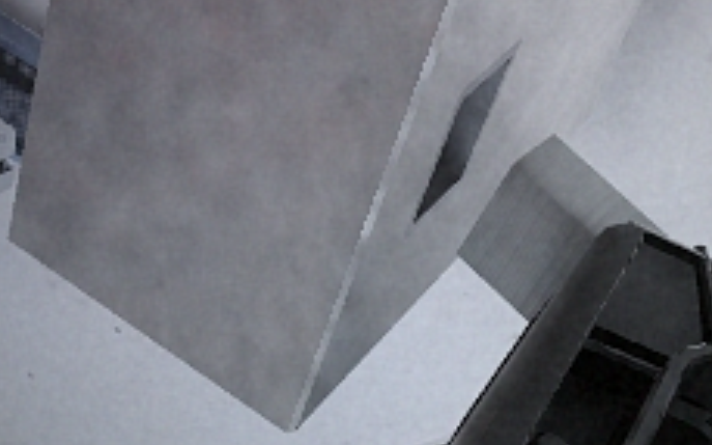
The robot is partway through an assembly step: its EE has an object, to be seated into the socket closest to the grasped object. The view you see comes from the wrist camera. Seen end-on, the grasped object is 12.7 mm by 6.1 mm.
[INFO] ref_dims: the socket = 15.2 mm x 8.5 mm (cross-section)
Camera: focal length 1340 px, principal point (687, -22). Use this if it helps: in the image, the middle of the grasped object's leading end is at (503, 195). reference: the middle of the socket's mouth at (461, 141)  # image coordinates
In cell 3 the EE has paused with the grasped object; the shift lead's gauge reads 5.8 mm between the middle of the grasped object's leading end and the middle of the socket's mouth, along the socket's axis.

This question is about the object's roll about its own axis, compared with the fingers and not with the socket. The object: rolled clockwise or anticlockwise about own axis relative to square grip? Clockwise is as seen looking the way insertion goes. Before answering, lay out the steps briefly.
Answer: Across its leading end, its midline runs from (474, 240) to (534, 147)
Square in the fingers, that would run from (469, 244) to (539, 144)
So it's rolled about 7° anticlockwise
Answer: anticlockwise

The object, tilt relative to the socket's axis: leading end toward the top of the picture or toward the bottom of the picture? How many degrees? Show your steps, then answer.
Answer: Leading end at (503, 195)
10 mm back along its center line: (588, 274)
If it were straight, that would be at (601, 258)
The difference has a component of 20.0 px toward the bottom of the picture
At about 12.07 px/mm, that's 20.0 / 12.07 = 1.7 mm
Its back end leans asin(1.7 / 10) = 10° that way, so its leading end points toward the top of the picture
Answer: up, 10°

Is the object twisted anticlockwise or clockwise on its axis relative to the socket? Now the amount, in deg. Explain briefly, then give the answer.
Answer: Across its leading end, its midline runs from (474, 240) to (534, 147)
Matched to the socket, that would run from (475, 240) to (533, 148)
So it's rolled about 1° clockwise
Answer: clockwise, 1°

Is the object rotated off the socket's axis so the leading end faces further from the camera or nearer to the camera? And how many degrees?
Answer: further, 1°

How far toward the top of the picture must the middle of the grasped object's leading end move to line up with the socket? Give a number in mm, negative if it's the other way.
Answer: 1.9
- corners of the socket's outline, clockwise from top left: (461, 100), (512, 55), (461, 177), (411, 227)
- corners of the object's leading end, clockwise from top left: (513, 162), (554, 133), (494, 225), (453, 256)
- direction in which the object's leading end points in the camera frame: [-0.75, -0.64, 0.19]
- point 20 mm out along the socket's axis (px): (655, 265)
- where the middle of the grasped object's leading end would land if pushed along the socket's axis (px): (448, 160)
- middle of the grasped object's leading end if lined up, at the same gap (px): (516, 176)
